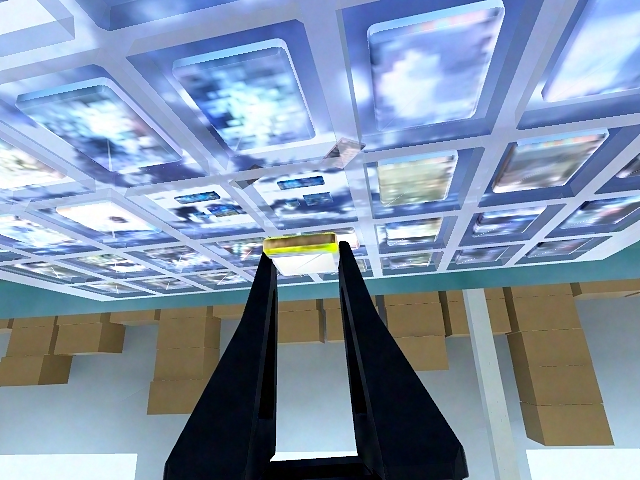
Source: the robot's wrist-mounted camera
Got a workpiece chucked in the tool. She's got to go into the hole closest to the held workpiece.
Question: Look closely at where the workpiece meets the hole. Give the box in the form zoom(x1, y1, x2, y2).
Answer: zoom(200, 110, 420, 330)
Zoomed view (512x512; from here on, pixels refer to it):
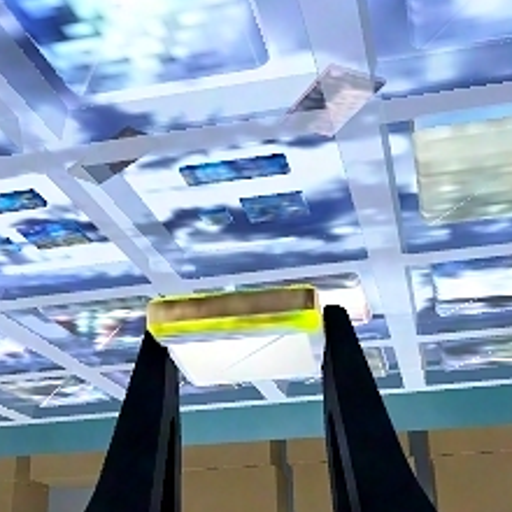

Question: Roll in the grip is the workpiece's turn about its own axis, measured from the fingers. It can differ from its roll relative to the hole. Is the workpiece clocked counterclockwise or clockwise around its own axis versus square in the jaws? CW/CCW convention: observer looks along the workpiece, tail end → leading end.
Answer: Counterclockwise

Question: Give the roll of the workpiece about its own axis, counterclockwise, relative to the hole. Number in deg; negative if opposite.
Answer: -5

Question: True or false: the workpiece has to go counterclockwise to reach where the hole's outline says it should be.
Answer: True.

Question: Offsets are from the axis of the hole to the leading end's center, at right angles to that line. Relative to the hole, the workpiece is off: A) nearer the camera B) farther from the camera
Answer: B

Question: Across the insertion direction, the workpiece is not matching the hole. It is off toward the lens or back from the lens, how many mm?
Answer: Back from the lens, 8 mm.

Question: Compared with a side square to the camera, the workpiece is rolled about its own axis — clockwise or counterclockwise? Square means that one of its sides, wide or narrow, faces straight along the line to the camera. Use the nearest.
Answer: Counterclockwise

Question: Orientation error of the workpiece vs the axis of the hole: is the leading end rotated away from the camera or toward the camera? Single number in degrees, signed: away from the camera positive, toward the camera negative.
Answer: 2

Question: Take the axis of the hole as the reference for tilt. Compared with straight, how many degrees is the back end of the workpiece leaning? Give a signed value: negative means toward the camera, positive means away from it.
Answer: -2°

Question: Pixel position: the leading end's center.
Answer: (246, 325)

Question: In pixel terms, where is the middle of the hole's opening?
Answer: (244, 218)

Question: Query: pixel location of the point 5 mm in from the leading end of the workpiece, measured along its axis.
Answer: (247, 353)

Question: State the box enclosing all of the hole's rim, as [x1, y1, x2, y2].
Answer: [81, 130, 369, 280]

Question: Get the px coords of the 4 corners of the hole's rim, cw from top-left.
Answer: (81, 166), (334, 130), (369, 259), (182, 280)

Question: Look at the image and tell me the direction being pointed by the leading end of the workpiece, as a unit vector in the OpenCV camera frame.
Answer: [-0.05, -0.93, 0.37]

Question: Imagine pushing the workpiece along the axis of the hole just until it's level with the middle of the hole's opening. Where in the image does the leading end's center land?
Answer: (244, 239)

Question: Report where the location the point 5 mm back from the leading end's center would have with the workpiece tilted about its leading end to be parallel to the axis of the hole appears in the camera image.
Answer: (247, 354)
